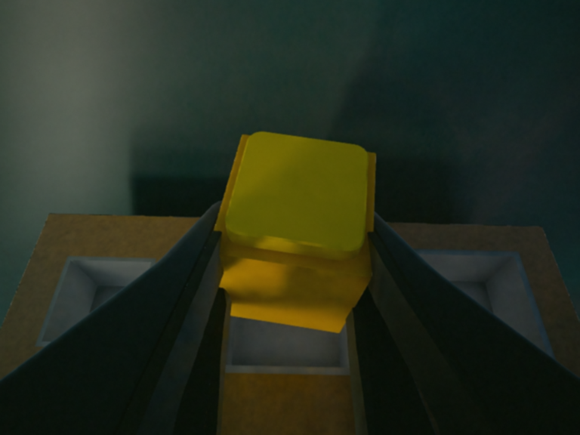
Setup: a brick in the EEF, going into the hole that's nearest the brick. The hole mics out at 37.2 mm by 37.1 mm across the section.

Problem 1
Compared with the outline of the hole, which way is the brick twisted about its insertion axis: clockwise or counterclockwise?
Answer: It's twisted clockwise.
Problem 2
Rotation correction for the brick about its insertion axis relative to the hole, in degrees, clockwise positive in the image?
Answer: -7.5
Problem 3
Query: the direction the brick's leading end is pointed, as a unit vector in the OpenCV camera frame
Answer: [-0.05, 0.53, 0.85]
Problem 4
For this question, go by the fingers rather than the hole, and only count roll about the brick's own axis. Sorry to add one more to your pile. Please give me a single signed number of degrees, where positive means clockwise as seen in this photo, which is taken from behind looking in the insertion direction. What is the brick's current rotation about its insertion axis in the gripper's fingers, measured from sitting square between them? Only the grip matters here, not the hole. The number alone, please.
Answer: 7.7
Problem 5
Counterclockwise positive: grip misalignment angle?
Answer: -7.7°
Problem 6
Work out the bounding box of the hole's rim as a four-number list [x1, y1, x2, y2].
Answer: [222, 249, 351, 367]
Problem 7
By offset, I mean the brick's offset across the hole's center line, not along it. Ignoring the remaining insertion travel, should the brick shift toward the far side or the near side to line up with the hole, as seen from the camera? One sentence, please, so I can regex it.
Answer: It should shift toward the near side.
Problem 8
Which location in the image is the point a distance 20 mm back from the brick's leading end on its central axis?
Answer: [294, 239]
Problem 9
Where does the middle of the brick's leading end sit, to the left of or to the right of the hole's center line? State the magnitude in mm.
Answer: Right, 0.1 mm
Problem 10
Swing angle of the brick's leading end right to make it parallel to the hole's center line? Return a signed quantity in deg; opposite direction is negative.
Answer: +1.1
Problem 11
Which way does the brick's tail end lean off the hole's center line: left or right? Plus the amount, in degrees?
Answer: Right, 1.1°
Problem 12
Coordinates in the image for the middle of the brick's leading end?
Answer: [290, 271]
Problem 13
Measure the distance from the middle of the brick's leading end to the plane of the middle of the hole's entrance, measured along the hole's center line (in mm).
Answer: 10.6 mm
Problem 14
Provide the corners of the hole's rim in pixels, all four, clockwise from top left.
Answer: [234, 249], [343, 252], [351, 367], [222, 365]
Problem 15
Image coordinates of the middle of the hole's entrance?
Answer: [288, 303]
